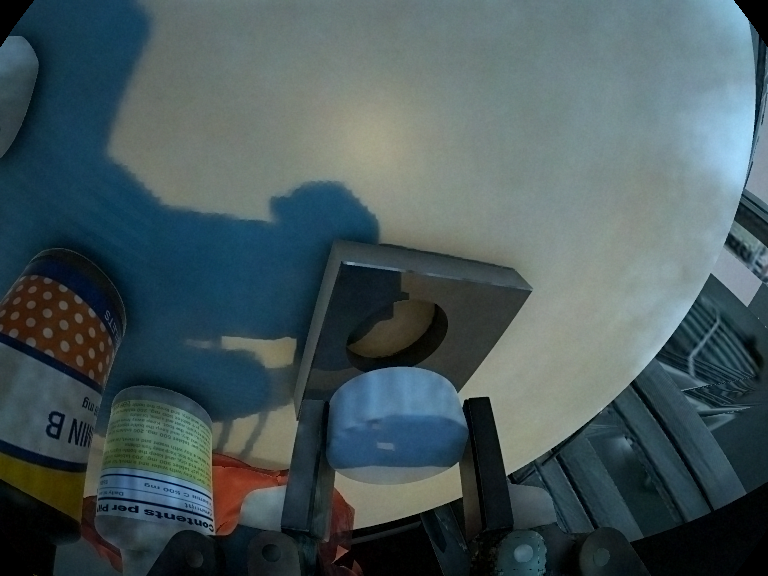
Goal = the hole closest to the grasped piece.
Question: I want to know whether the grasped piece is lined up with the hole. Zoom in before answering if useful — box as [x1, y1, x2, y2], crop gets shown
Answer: [180, 220, 470, 510]
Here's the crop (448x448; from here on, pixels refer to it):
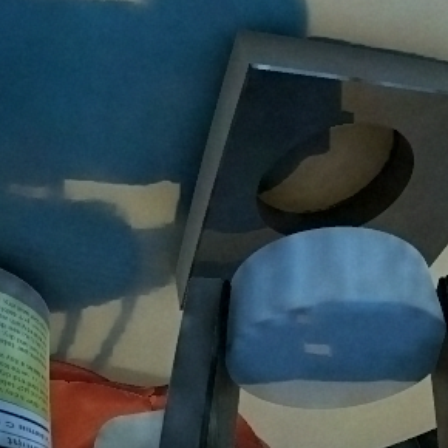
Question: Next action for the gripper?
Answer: Swing the grasped piece's rear end 9° right and 12° farther from the camera, pivoting on its leading end. Shift the grasped piece 10 mm right and 7 mm farther from the camera. Then push it straight in.
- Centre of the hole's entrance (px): (338, 187)
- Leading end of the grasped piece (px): (330, 297)
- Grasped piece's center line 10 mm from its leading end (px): (336, 340)
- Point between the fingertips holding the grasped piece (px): (335, 302)
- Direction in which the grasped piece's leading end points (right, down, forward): [-0.08, -0.50, 0.86]
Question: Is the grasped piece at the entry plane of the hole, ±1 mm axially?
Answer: No
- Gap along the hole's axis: 30 mm
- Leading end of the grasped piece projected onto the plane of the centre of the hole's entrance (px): (291, 186)
